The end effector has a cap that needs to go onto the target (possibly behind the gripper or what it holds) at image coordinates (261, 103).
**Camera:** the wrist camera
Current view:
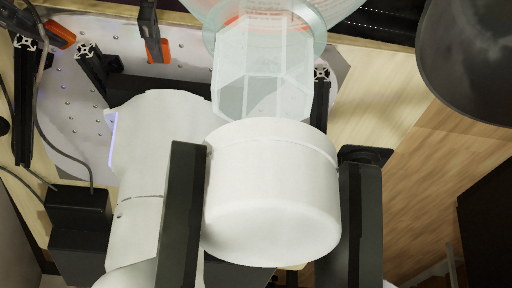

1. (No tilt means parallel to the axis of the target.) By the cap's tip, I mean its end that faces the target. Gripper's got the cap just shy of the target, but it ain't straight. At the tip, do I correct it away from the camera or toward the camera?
Toward
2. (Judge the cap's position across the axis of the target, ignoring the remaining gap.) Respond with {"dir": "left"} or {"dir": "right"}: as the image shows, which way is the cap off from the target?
{"dir": "right"}
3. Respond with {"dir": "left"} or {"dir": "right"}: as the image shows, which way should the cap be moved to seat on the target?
{"dir": "left"}
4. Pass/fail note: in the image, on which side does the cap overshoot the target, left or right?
Right
